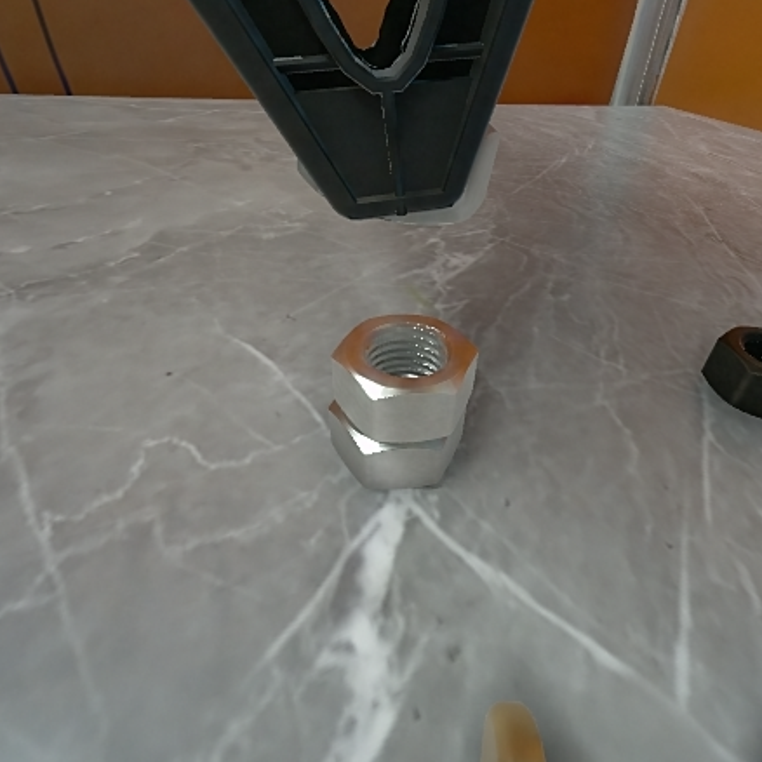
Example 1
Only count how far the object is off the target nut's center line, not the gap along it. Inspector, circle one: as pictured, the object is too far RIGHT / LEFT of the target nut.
Left

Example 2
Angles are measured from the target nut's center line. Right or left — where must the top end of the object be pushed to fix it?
It must be pushed to the left.
